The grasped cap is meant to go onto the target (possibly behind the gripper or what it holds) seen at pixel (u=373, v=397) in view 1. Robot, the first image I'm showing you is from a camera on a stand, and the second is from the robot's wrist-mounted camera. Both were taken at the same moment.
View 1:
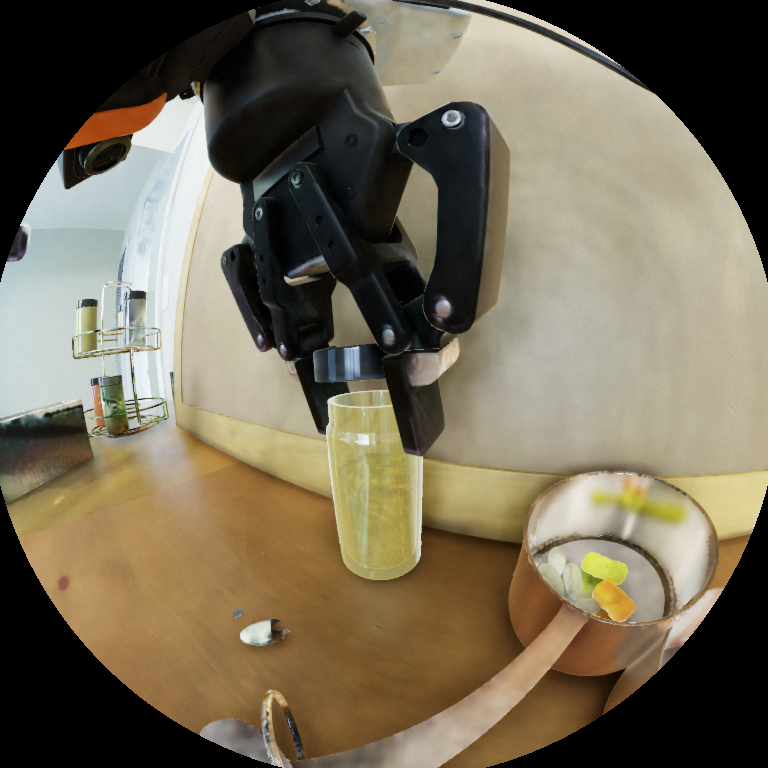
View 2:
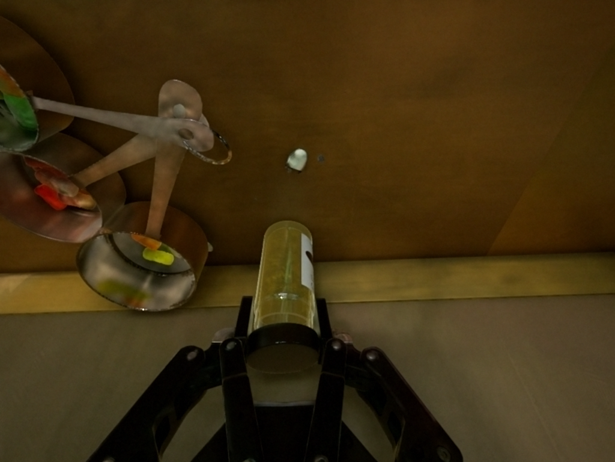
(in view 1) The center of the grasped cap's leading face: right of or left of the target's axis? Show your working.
Leading end at [368, 376], target at [373, 397]
Gap along the axis ≈ 9.2 mm
Pushed straight on, it lands at [369, 398]
Its miss has a component of 3.3 px left
Scale that way ≈ 2.39 px/mm
Offset = 3.3 / 2.39 = 1.4 mm
=> left
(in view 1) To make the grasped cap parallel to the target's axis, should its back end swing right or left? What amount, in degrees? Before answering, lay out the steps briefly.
Leading end at [368, 376]
10 mm back along its center line: [367, 352]
If it were straight, that would be at [367, 352]
The difference has a component of 0.8 px left
At about 2.44 px/mm, that's 0.8 / 2.44 = 0.3 mm
Its back end leans asin(0.3 / 10) = 2° that way, so its leading end points right
=> right, 2°
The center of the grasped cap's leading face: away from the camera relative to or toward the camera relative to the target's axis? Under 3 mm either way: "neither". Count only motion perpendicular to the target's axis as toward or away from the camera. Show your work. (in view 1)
View 1: leading end at [368, 376], target at [373, 397]
View 2: leading end at [283, 340], target at [283, 328]
Let g be the gap along the axis, d the offset away from view 1's camera, and s the offset to the right in view 1
s ≈ -1.4 mm
In view 1 it looks 8.7 mm out along the axis: 0.98 g + 0.18 d = 8.7
In view 2 it looks 0.0 mm across the axis (right is positive): 0.64 d - 0.77 s = 0.0
Solving: g = 9.2 mm, d = -1.7 mm
=> neither
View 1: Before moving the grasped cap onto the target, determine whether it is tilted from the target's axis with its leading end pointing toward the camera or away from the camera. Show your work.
If it were straight, the grasped cap would be seen about 84° from end-on
It's seen about 87° from end-on
Its back end leans 87 - 84 = 3° away from the camera, so its leading end points toward the camera
=> toward
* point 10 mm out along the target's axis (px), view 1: [372, 374]
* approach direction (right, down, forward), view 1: [0.04, 0.99, 0.14]
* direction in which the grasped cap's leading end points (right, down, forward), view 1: [0.07, 0.99, 0.08]
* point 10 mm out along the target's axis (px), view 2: [282, 342]
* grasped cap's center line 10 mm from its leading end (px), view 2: [283, 356]
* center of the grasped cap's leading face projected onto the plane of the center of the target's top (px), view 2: [283, 326]
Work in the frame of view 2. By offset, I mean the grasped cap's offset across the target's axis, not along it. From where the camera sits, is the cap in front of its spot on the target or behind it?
in front
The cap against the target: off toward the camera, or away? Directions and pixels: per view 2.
toward the camera
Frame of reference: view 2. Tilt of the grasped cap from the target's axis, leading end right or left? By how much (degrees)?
left, 4°
